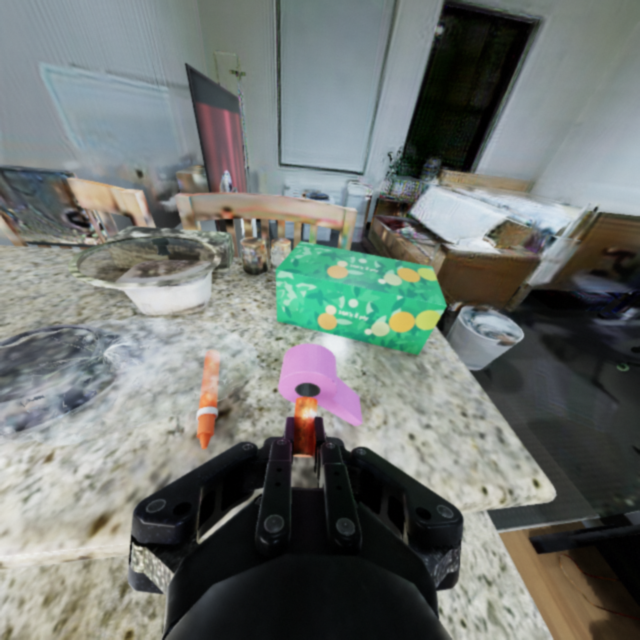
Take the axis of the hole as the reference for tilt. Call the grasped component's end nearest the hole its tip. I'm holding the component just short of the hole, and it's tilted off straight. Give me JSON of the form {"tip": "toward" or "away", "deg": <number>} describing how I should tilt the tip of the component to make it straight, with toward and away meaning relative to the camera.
{"tip": "away", "deg": 12}
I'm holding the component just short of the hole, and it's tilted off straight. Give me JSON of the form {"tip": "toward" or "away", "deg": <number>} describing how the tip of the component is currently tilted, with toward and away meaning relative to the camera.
{"tip": "toward", "deg": 12}
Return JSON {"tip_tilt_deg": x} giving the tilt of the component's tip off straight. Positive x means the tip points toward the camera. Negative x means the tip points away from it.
{"tip_tilt_deg": 12}
